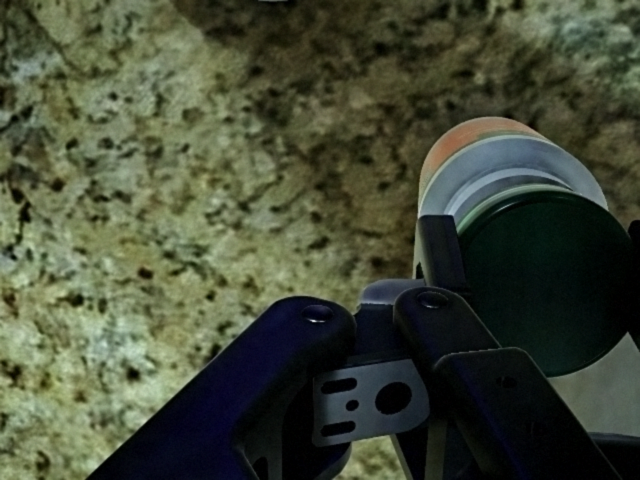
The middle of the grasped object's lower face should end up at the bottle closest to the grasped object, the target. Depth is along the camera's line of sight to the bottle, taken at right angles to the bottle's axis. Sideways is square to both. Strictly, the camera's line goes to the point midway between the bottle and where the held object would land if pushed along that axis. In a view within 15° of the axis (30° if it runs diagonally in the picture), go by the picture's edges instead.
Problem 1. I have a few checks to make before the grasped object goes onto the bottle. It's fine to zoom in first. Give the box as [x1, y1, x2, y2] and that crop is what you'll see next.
[350, 140, 640, 430]
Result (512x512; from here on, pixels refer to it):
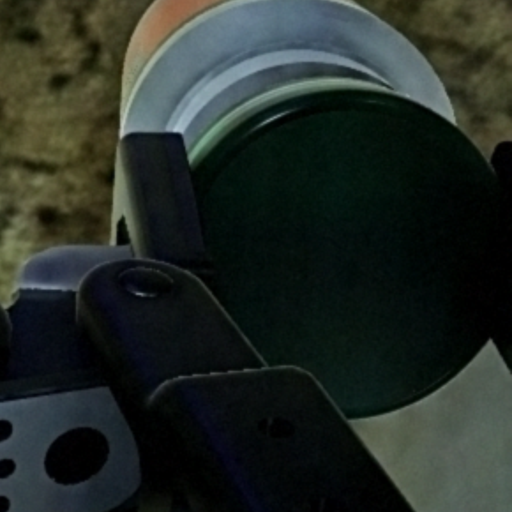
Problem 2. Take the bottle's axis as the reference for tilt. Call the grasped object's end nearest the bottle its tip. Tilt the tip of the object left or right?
Right
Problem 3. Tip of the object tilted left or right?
Left
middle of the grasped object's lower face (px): (318, 234)
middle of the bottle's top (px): (304, 197)
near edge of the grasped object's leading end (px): (248, 94)
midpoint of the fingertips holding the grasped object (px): (322, 204)
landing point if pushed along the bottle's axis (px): (301, 199)
